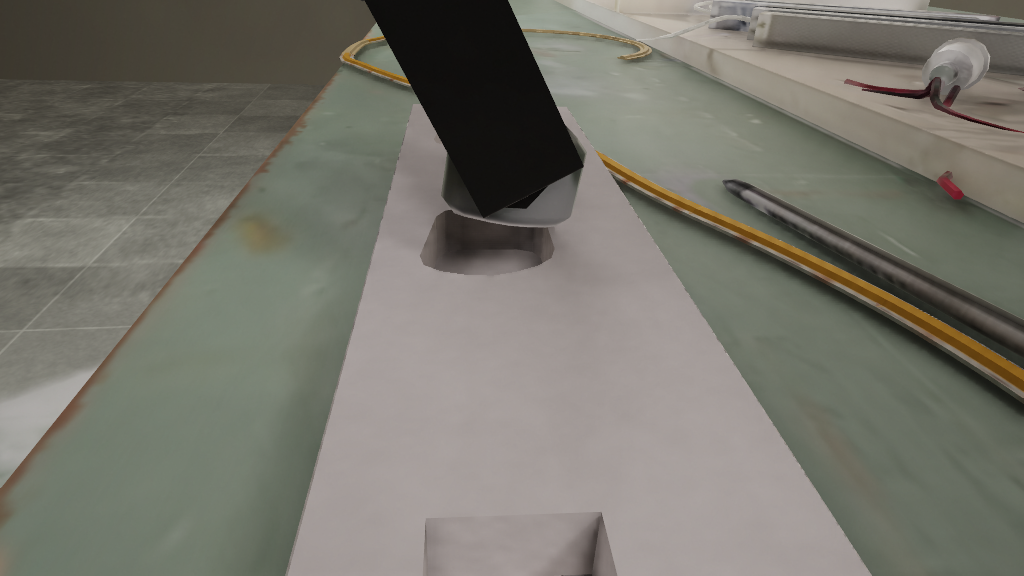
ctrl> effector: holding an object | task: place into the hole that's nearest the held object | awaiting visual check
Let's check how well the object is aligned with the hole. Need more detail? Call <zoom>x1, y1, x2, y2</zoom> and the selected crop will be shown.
<zoom>290, 100, 580, 390</zoom>
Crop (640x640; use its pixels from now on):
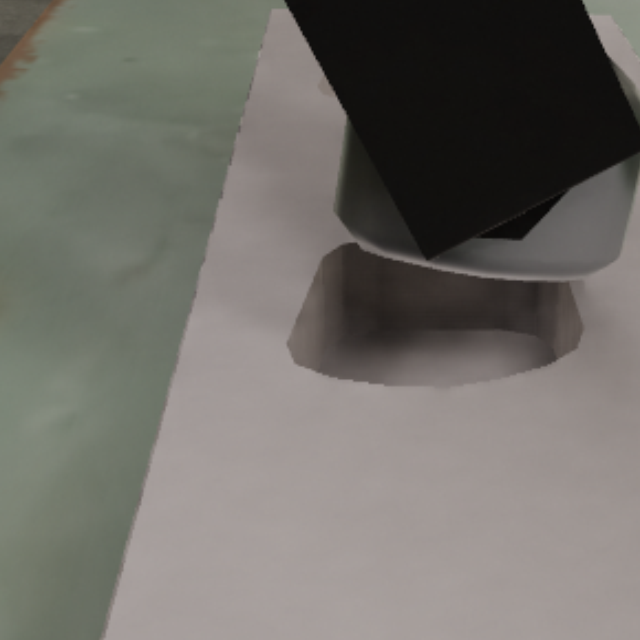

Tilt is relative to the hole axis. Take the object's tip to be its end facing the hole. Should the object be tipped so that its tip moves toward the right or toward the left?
Its tip should move toward the right.

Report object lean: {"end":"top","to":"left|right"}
{"end":"top","to":"right"}

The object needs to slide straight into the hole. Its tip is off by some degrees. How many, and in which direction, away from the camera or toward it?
11 degrees, toward the camera.

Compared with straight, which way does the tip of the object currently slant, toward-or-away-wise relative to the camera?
Toward the camera

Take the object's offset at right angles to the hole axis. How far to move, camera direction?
2.1 mm away from the camera.

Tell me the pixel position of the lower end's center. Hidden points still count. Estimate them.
(473, 242)

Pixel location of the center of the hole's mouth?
(435, 305)

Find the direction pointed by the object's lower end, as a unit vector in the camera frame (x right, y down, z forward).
[-0.17, 0.93, 0.31]

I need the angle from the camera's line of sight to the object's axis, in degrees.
79

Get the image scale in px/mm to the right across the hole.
12.4

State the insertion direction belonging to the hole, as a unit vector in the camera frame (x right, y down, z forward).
[-0.04, 0.87, 0.49]

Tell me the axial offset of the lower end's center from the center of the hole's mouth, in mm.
6.4

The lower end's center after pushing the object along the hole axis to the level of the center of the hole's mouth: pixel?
(470, 317)
